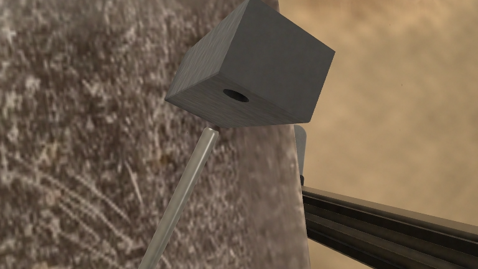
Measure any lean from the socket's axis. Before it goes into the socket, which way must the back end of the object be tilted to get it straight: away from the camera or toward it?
The back end must be tilted 12.7° toward the camera.
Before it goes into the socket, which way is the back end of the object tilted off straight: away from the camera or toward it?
The back end is tilted 12.7° away from the camera.
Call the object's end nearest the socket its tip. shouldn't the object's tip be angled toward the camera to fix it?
no
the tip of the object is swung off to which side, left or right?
right
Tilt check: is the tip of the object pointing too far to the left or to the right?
right
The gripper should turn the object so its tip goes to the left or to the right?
So the tip goes to the left.
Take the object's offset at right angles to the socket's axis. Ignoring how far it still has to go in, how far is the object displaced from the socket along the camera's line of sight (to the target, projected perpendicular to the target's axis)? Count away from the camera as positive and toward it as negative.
+2.8 mm
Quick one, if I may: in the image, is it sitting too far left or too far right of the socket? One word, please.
left
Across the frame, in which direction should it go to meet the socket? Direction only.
right
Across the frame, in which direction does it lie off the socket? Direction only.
left
